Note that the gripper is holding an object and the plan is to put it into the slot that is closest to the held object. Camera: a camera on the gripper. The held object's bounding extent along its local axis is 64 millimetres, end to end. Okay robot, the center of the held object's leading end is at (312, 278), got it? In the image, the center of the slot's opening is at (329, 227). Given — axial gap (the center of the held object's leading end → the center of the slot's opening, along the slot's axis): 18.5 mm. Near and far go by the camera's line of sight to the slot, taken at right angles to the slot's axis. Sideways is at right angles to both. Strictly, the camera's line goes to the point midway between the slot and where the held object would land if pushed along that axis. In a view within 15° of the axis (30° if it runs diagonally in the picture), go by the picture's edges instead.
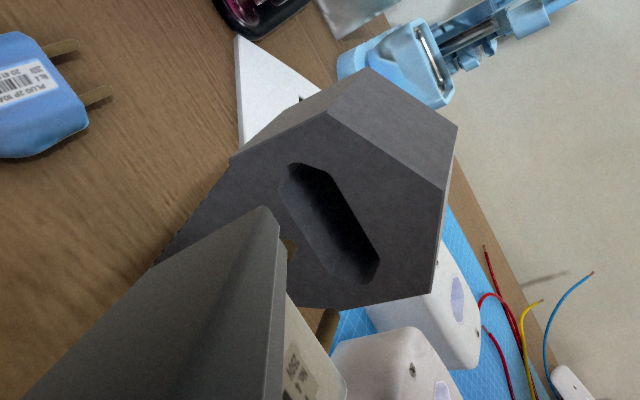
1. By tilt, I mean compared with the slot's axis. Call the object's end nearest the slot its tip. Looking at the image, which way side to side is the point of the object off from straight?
Left
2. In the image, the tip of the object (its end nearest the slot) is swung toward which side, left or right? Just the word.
left
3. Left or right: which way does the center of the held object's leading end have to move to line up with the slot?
Left
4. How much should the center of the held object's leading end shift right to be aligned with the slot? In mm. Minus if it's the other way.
-2.2
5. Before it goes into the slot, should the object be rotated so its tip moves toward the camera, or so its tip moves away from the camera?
It should be rotated so its tip moves toward the camera.
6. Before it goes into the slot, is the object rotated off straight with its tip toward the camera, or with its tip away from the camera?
It's rotated with its tip away from the camera.
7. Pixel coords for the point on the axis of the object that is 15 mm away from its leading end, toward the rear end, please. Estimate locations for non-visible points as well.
(291, 323)
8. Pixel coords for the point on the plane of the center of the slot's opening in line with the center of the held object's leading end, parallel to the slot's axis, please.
(336, 231)
